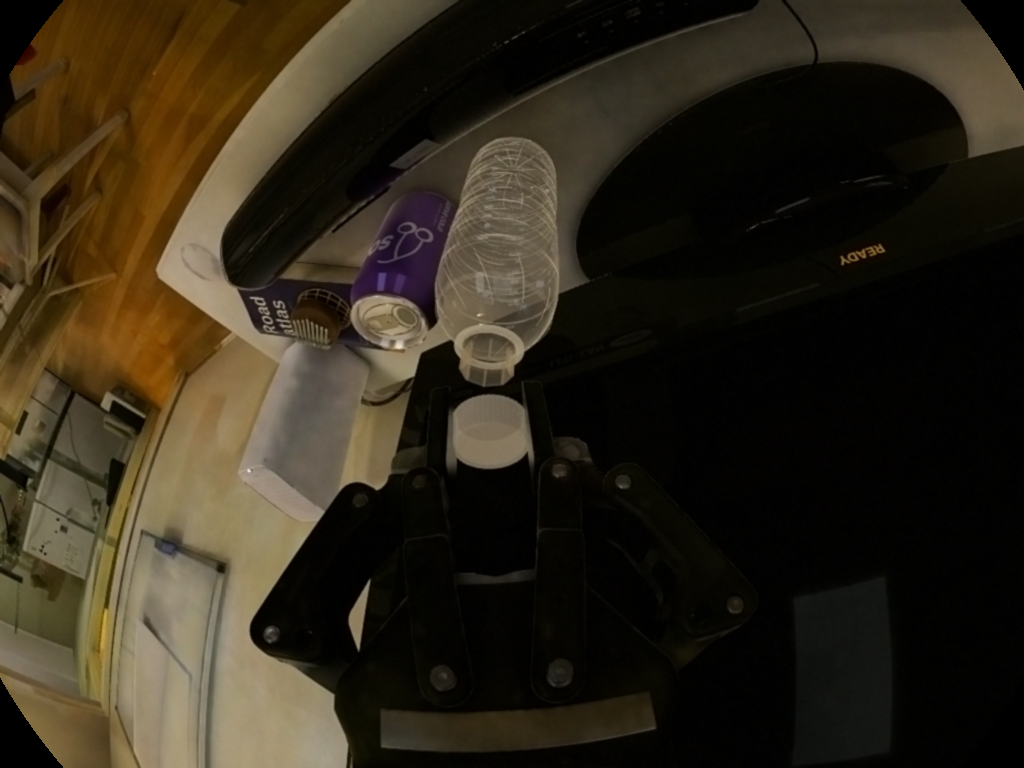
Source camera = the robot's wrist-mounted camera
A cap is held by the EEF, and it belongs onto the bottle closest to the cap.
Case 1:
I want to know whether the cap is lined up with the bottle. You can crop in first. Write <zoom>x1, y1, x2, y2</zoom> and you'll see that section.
<zoom>390, 310, 600, 520</zoom>
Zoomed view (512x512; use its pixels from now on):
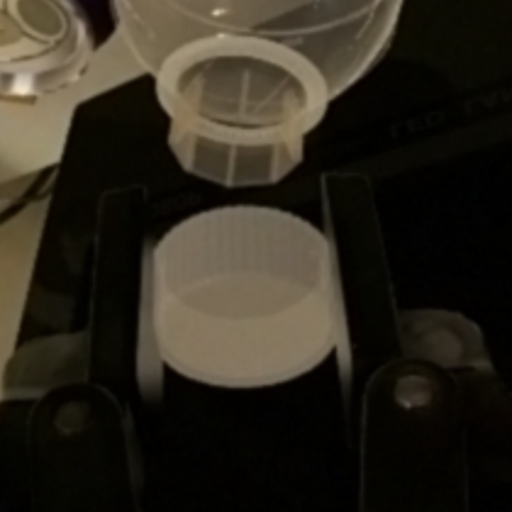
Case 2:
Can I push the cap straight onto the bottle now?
Not yet. Swing the cap's back end 6° left and 14° away from the camera, pivoting on its leading end. Shift the cap 3.4 mm left and 7.2 mm away from the camera. Then push it straight on.
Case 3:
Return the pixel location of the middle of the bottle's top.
(235, 151)
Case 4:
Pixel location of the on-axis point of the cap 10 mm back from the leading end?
(244, 318)
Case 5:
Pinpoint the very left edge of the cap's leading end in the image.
(150, 266)
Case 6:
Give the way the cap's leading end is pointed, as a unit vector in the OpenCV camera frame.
[-0.07, -0.69, 0.72]
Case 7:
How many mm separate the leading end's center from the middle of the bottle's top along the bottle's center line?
26.9 mm
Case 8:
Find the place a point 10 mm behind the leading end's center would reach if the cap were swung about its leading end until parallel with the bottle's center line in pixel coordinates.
(236, 326)
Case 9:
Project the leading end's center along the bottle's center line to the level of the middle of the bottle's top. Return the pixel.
(257, 131)
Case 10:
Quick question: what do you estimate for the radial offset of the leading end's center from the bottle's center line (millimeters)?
8.0
